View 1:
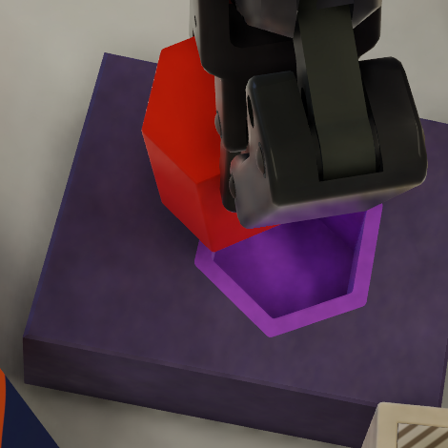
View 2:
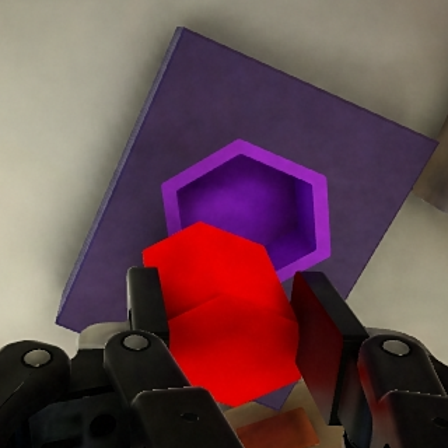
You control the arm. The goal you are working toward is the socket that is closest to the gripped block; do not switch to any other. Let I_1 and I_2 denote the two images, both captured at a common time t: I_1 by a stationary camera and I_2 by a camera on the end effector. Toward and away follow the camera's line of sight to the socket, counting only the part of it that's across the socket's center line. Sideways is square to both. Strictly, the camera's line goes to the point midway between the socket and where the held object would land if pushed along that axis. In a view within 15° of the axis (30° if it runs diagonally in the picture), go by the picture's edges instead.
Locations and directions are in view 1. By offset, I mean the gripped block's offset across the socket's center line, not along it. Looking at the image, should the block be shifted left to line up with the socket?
No
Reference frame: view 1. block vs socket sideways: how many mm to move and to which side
17.3 mm, right
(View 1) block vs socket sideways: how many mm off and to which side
17.3 mm, left
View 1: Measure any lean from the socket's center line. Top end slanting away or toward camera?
toward
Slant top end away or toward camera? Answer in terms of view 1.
away
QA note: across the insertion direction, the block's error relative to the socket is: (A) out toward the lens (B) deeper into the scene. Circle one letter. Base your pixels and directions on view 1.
B
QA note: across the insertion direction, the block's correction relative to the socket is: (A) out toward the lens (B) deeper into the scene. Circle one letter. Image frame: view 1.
A
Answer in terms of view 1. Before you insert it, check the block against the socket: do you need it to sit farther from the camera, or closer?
Closer
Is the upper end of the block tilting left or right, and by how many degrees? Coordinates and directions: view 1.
Left, 8.4 degrees
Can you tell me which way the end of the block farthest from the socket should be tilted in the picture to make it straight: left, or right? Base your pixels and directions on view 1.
Right
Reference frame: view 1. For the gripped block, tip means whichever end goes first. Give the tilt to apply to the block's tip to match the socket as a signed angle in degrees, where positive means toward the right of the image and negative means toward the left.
-8.4°
